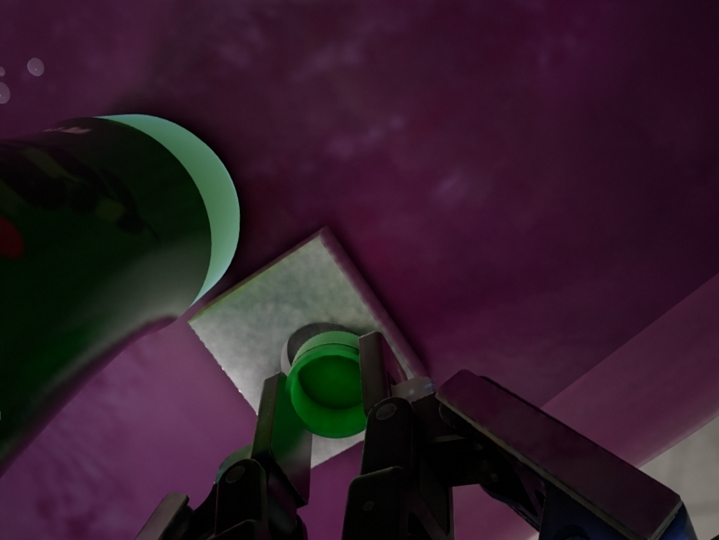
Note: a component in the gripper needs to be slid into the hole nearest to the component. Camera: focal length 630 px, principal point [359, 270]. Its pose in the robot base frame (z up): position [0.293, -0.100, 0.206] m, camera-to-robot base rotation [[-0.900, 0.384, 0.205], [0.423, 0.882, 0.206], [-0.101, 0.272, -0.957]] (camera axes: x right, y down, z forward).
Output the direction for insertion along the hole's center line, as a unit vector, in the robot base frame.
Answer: [0.00, 0.00, -1.00]

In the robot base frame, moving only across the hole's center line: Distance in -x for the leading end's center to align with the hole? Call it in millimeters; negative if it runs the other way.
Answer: -4

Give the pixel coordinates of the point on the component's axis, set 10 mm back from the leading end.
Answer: [335, 384]

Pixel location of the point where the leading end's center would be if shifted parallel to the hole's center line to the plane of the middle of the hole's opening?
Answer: [339, 366]

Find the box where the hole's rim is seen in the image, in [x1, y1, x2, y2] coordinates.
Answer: [280, 321, 371, 406]

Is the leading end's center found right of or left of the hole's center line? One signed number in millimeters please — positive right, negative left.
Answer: 4

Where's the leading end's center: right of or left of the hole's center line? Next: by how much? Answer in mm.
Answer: 4 mm right

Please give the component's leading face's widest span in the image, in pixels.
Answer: 88

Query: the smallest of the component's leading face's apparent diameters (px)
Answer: 80

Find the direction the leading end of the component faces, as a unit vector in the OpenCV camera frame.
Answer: [0.05, -0.29, 0.96]

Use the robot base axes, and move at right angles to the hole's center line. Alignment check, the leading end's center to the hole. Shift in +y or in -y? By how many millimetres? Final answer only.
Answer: 2 mm -y

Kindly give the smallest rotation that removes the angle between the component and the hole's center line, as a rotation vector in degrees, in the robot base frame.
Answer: [2, 3, 0]

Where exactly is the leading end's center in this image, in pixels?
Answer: [338, 370]

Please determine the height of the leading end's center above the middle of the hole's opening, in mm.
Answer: 3

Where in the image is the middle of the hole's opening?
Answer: [325, 364]

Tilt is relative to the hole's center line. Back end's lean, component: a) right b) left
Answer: a

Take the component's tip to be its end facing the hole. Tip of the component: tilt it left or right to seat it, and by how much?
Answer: Right by 3.3°

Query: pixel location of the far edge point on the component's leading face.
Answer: [325, 408]
